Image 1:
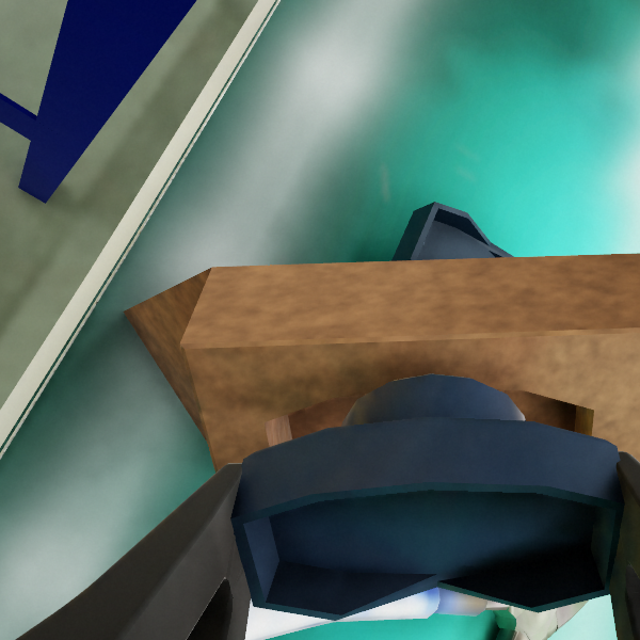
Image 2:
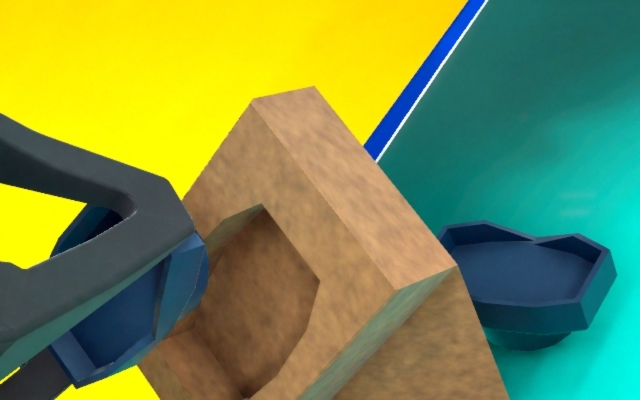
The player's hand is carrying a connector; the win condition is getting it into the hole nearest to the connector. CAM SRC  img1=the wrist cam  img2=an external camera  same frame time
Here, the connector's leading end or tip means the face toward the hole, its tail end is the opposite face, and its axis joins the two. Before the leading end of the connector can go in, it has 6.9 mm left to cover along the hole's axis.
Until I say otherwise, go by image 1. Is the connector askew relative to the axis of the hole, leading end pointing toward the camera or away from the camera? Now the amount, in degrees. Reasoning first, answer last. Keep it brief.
If it were straight, the connector would be seen about 46° from end-on
It's seen about 47° from end-on
Its tail end leans 47 - 46 = 1° away from the camera, so its leading end points toward the camera
Answer: toward, 1°

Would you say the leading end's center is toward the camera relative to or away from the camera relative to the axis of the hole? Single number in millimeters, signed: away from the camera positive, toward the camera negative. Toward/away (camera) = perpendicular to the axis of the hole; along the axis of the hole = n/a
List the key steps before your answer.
Image 1: leading end at (434, 423), hole at (432, 462)
Image 2: leading end at (172, 264), hole at (231, 314)
Let g be the gap along the axis, d the offset away from image 1's camera, and s the offset to the right in image 1
s ≈ 0.2 mm
In image 1 it looks -5.8 mm out along the axis: 0.75 g + 0.66 d = -5.8
In image 2 it looks -15.6 mm across the axis (down is positive): 0.94 d - 0.34 s = -15.6
Solving: g = 6.8 mm, d = -16.5 mm
Answer: -16.5

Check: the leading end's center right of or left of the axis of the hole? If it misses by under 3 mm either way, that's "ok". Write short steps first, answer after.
Leading end at (434, 423), hole at (432, 462)
Gap along the axis ≈ 6.9 mm
Pushed straight in, it lands at (434, 393)
Its miss has a component of 1.5 px right
Scale that way ≈ 5.87 px/mm
Offset = 1.5 / 5.87 = 0.3 mm
Answer: ok
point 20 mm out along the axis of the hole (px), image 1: (432, 563)
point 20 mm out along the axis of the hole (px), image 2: (169, 338)
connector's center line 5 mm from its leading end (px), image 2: (157, 270)
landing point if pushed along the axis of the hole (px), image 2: (193, 257)
